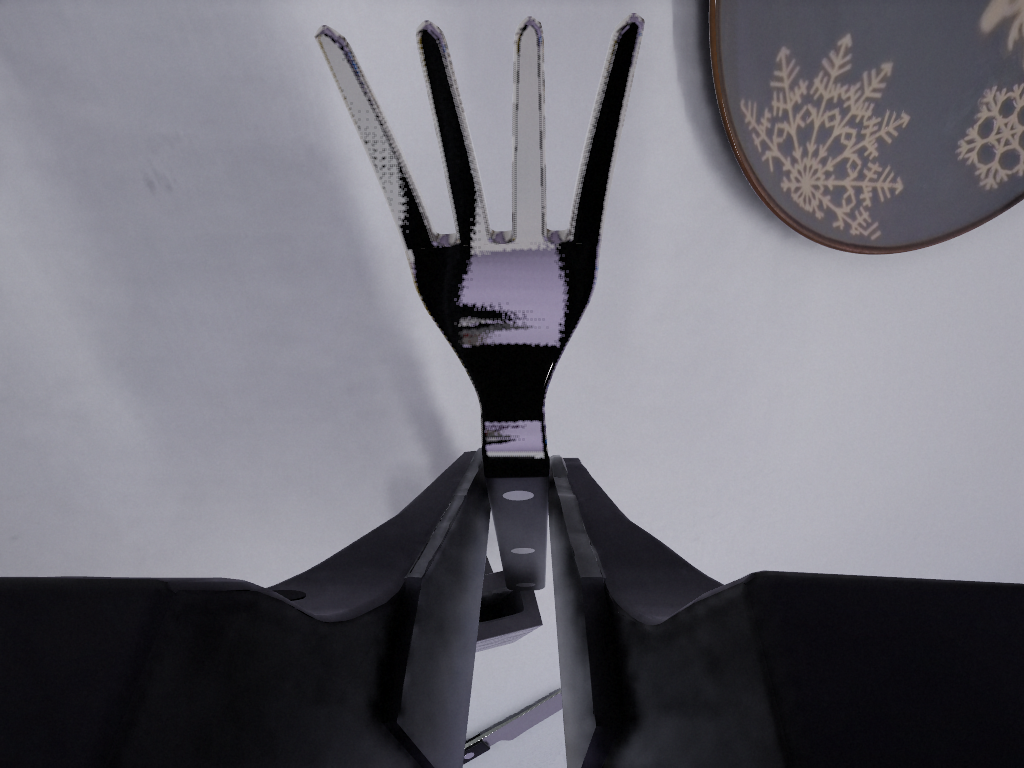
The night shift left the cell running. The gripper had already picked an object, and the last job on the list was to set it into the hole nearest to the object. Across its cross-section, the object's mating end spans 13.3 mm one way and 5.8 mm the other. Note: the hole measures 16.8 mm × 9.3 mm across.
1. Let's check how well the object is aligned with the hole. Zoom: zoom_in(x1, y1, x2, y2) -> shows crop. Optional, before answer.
zoom_in(450, 520, 620, 690)
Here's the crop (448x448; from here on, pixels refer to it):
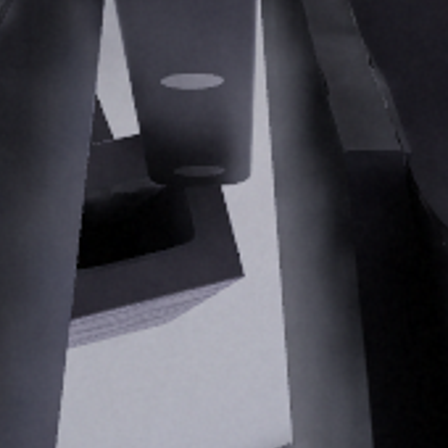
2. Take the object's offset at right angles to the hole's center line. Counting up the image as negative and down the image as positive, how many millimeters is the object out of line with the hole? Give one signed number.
-6.5 mm
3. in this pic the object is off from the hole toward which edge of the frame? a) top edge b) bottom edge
a
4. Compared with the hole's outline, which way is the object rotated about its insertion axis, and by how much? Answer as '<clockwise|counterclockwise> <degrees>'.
clockwise 14
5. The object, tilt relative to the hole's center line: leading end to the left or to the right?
Right
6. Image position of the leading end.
(200, 166)
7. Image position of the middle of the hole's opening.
(126, 220)
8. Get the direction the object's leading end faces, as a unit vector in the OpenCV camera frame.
[0.03, 0.46, 0.89]
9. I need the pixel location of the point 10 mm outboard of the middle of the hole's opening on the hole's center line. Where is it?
(140, 207)
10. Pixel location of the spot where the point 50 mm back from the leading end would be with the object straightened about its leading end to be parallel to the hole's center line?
(294, 78)
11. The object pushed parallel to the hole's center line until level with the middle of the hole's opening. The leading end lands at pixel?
(196, 170)
